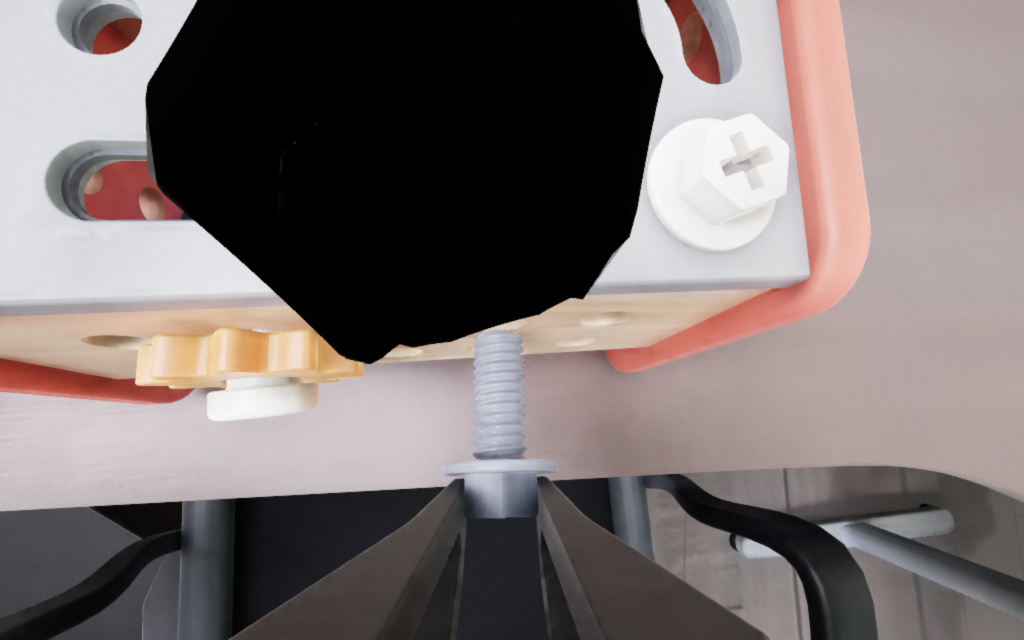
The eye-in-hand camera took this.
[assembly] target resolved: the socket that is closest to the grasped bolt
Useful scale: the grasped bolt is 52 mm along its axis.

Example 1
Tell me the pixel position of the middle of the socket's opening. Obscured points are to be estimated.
x=499, y=324
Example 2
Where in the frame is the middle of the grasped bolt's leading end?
x=499, y=336
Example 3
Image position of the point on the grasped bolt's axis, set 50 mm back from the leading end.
x=502, y=507
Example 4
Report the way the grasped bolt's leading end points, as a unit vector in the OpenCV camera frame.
[-0.03, -0.92, 0.38]
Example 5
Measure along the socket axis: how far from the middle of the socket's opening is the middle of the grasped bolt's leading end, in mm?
2.8 mm
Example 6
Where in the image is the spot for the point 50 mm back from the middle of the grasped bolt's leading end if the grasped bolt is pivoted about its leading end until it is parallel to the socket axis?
x=513, y=504
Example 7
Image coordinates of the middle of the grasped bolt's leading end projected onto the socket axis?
x=500, y=333
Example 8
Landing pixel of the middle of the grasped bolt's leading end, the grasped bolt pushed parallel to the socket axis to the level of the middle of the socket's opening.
x=499, y=327
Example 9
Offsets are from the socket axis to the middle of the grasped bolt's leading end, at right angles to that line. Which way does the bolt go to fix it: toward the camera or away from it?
Toward the camera, 3.9 mm.
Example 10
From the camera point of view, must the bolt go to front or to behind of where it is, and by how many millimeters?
To front, 3.9 mm
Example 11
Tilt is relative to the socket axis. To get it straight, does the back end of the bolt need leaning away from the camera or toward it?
Away from the camera
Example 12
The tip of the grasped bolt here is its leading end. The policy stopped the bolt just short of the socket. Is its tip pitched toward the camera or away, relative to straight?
Its tip is pitched away from the camera.
